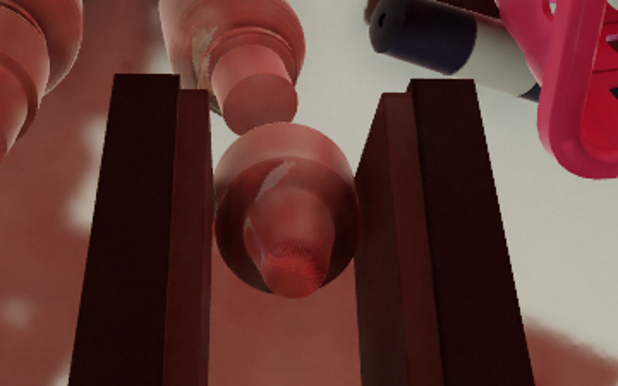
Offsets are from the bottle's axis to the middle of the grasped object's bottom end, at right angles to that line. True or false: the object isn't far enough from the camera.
True
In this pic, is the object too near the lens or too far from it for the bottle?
Too near
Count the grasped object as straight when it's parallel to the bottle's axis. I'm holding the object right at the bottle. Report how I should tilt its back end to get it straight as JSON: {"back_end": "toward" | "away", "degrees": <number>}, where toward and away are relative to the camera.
{"back_end": "away", "degrees": 20}
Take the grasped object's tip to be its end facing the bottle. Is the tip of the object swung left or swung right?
It's swung right.
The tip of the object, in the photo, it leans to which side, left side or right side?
right
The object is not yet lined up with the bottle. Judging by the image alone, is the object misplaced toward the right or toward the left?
Toward the left
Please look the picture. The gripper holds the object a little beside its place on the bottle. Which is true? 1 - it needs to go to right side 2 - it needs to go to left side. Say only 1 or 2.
1
